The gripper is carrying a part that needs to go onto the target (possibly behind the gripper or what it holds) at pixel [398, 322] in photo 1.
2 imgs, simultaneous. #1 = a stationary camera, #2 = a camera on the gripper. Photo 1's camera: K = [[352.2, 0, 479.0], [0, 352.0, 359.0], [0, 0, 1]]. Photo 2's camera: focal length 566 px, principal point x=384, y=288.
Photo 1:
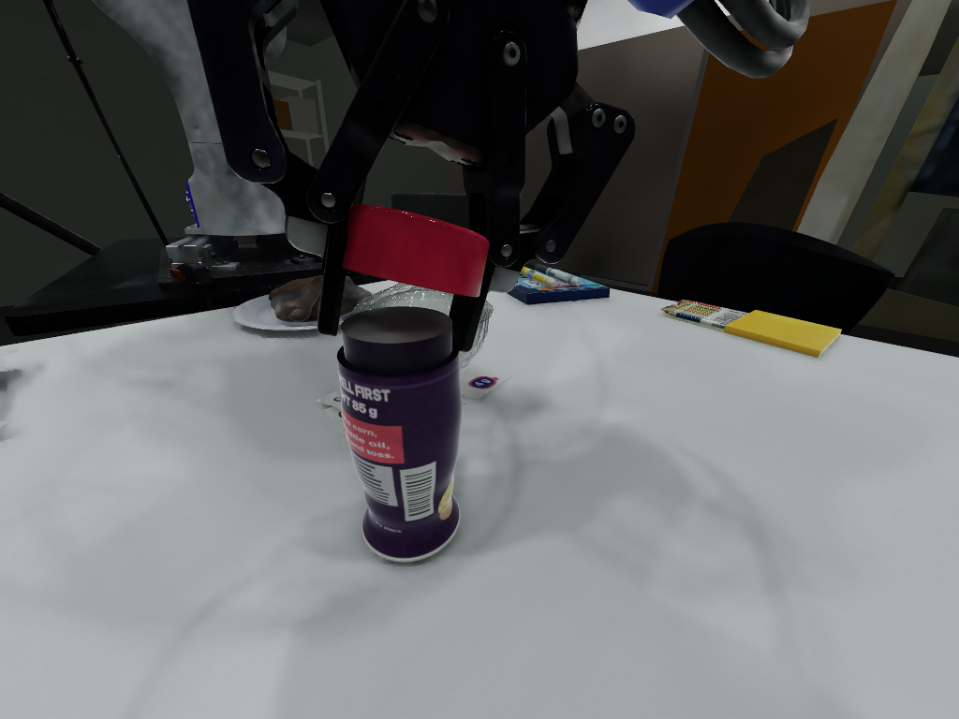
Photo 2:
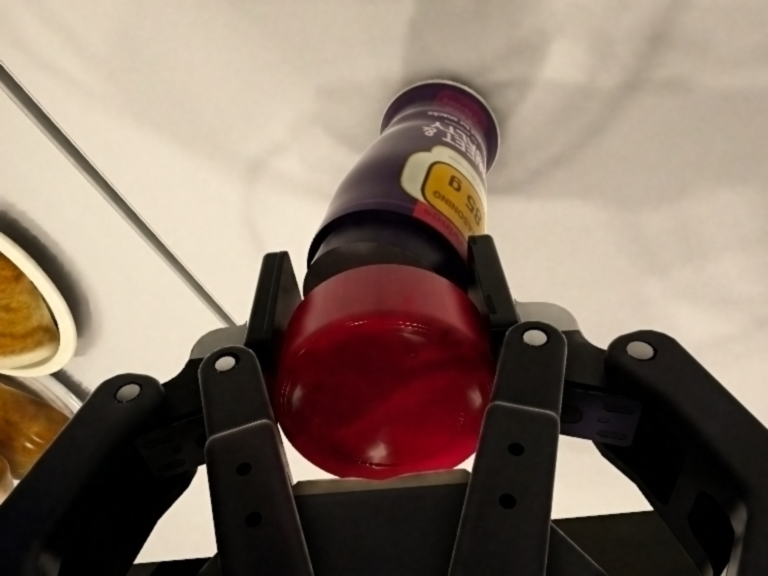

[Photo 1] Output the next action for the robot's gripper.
Tilt the part's tail end 13° to the left and 10° toward the viewer, pivoting on its leading end. Move the part 6.4 mm to the left. Then push it straight on.
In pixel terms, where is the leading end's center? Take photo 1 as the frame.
x=412, y=282
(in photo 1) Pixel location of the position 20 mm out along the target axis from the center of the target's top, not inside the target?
x=394, y=270
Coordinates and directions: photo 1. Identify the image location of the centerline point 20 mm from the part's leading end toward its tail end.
x=422, y=226
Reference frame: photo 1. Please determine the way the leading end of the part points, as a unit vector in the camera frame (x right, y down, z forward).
[-0.22, 0.95, 0.21]
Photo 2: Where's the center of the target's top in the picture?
x=376, y=307
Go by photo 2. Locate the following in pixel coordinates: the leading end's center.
x=386, y=353
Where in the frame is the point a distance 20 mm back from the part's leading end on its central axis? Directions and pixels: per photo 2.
x=387, y=408
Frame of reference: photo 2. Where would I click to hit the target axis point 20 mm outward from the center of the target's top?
x=356, y=359
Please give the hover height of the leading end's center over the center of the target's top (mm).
15.6 mm
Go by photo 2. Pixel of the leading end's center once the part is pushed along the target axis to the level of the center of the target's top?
x=399, y=312
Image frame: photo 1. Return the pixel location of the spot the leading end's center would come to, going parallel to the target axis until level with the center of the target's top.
x=414, y=321
